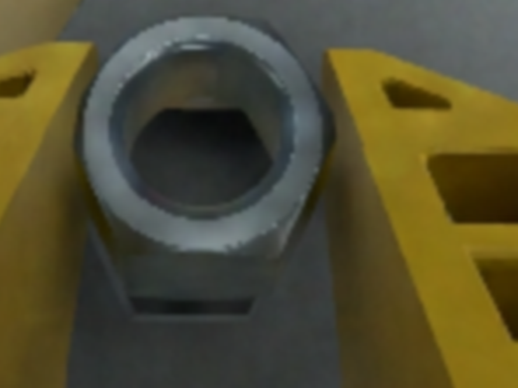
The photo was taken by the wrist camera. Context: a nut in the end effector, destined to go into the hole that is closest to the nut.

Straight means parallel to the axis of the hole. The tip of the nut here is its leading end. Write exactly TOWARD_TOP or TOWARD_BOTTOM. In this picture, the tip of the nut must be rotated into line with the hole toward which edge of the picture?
TOWARD_TOP

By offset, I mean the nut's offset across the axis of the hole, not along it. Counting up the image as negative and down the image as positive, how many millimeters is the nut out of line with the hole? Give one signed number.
-2.2 mm

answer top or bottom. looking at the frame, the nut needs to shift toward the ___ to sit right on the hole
bottom

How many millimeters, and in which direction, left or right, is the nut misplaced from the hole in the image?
1.7 mm, right

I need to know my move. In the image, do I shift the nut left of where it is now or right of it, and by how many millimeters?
Left of it, 1.7 mm

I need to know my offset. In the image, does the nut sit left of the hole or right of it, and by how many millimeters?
Right of it, 1.7 mm
